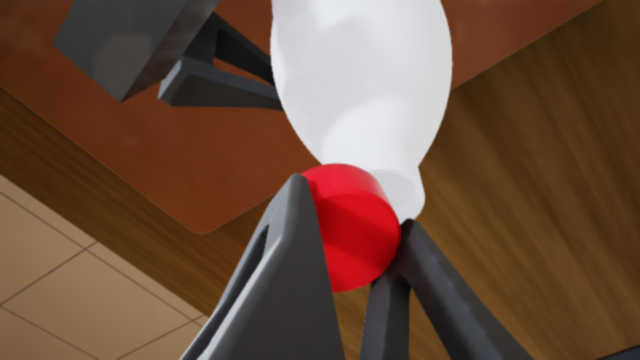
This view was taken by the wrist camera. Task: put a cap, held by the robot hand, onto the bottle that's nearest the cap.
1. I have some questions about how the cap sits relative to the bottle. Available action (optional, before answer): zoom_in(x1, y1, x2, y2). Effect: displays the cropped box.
zoom_in(110, 0, 450, 340)
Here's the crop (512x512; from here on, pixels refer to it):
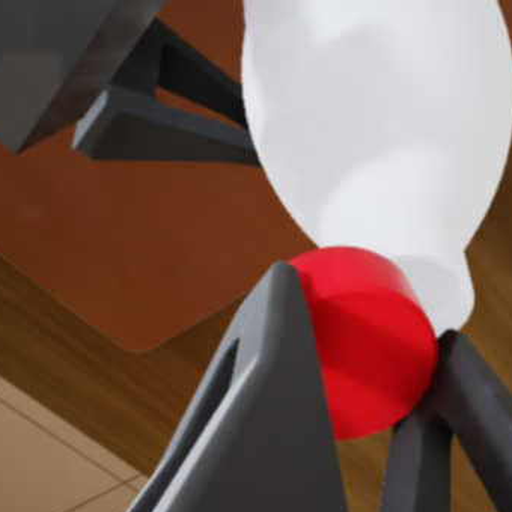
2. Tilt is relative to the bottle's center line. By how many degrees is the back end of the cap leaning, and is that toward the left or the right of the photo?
9°, toward the right.
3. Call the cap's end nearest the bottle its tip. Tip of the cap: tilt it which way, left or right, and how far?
9° to the right
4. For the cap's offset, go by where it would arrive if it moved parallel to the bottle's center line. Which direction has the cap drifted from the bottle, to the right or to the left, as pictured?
It has drifted to the left.
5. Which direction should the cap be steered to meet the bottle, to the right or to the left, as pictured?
It should be steered to the right.
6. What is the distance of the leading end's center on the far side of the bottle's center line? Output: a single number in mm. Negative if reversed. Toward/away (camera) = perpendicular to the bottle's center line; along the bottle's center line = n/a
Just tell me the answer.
-3.7
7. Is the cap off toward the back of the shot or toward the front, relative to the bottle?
Toward the front
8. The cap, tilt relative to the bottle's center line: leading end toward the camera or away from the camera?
away
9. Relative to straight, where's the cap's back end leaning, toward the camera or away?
It's leaning toward the camera.
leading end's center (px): (334, 323)
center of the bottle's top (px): (409, 304)
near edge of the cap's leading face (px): (321, 246)
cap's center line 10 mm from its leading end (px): (344, 351)
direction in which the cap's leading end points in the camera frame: [-0.14, -0.44, 0.89]
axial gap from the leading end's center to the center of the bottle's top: 7.1 mm
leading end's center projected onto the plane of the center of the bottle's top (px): (333, 297)
